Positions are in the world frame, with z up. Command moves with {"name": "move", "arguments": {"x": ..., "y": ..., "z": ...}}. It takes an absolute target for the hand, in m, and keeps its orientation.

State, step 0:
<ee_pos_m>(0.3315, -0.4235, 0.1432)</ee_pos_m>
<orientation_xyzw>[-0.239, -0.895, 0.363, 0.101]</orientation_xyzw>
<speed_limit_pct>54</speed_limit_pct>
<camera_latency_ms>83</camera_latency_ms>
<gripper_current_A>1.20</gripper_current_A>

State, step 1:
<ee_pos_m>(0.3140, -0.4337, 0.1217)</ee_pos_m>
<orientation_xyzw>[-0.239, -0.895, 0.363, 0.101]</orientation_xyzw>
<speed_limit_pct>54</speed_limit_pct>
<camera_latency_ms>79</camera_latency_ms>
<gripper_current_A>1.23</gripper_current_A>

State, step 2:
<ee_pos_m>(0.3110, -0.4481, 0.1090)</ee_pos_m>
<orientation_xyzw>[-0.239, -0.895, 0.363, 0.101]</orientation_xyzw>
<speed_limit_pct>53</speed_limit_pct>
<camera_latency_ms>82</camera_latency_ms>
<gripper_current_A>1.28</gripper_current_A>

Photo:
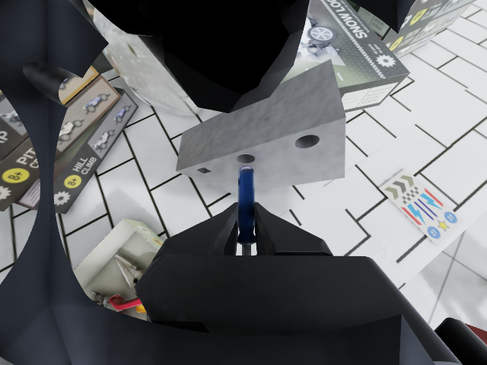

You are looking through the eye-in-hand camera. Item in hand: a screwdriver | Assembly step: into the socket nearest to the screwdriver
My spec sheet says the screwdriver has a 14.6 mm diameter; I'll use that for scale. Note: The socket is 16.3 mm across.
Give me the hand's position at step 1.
(0.3140, -0.4337, 0.1217)
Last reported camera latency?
82 ms
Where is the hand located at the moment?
(0.3110, -0.4481, 0.1090)
